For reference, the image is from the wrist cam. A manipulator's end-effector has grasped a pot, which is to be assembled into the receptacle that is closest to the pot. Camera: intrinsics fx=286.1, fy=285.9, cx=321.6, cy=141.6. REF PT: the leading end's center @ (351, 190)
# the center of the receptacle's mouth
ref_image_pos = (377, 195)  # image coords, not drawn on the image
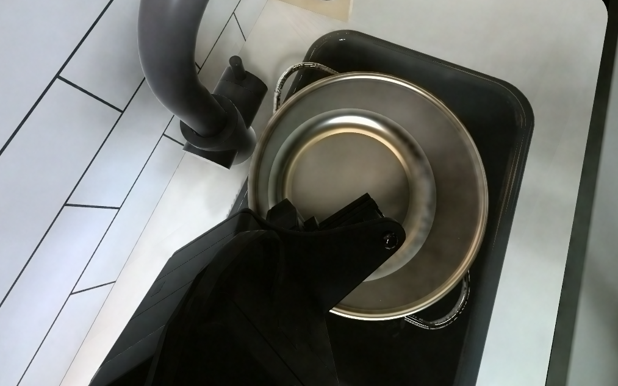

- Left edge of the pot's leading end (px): (279, 189)
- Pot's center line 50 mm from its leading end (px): (372, 184)
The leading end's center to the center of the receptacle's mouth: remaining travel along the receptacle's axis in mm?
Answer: Can't tell exactly from nearly end-on: roughly 0 to 10 mm. A side view would help.
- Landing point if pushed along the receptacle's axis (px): (350, 191)
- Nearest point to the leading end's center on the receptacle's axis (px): (378, 194)
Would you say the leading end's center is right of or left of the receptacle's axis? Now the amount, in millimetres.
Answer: Left, 18.1 mm
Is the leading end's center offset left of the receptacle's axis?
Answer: Yes
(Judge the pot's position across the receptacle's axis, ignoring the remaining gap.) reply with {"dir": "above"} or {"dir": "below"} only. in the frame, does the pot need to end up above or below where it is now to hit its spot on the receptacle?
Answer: {"dir": "below"}
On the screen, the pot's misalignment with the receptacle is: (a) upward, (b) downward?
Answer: (a) upward
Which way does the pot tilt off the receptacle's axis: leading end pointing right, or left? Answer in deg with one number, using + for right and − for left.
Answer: -7.1
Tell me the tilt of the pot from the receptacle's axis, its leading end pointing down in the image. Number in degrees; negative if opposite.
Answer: -2.4
